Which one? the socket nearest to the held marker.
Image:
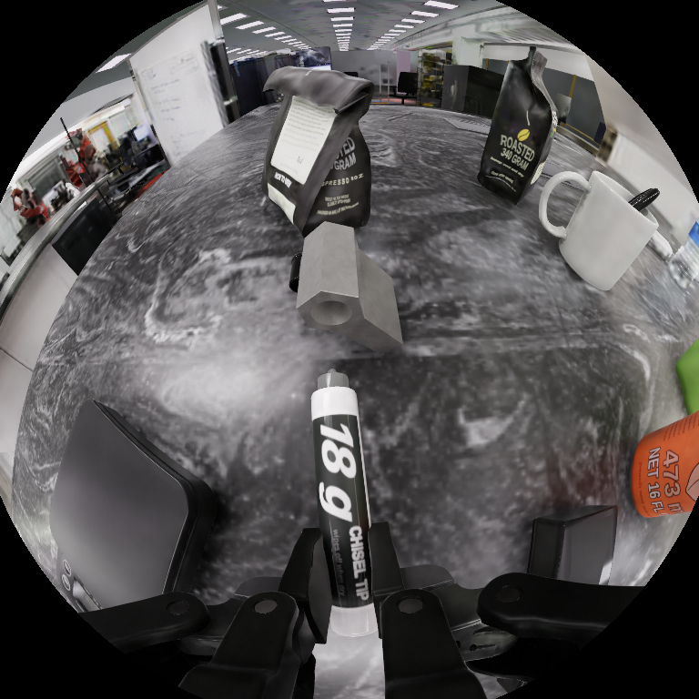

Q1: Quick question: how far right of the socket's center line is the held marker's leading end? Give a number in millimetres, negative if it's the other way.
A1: 0
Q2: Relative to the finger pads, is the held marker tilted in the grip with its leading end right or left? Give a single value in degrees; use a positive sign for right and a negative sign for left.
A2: 0
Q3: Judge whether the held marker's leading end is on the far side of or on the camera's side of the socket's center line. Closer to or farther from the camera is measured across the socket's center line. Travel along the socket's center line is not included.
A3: far side
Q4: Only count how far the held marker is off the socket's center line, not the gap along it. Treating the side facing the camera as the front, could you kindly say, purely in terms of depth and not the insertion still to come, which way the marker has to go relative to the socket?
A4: Toward the front
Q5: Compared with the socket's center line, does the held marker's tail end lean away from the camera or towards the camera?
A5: towards
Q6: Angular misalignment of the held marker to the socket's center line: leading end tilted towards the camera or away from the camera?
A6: away
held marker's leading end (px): [331, 369]
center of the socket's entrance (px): [331, 313]
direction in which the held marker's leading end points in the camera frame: [-0.10, -0.86, 0.51]
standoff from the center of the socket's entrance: 27 mm
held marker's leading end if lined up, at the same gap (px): [331, 367]
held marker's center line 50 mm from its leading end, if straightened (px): [334, 496]
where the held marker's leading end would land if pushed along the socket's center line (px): [331, 316]
